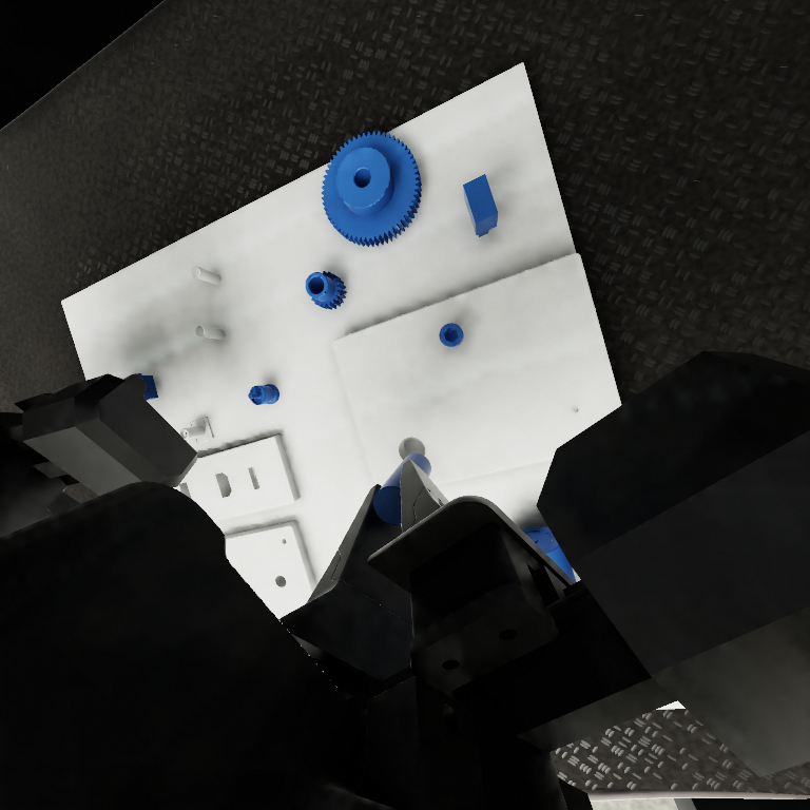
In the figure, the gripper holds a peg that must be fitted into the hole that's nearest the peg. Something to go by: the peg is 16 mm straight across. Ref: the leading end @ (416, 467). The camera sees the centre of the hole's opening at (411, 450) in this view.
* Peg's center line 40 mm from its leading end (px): (398, 496)
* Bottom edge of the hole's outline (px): (411, 463)
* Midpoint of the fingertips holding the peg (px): (397, 481)
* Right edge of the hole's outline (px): (425, 451)
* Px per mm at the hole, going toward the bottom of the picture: 1.6
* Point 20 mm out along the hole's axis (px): (404, 458)
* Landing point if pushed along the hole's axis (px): (425, 455)
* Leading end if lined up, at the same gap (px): (400, 462)
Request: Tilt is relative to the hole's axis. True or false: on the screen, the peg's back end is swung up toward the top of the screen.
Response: False
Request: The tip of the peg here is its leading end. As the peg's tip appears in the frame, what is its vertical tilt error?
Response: Tip tilted up
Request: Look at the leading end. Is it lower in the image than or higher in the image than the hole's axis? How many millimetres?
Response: Lower, 2.4 mm
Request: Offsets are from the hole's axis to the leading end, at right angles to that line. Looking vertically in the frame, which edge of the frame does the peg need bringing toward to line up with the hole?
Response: The top edge
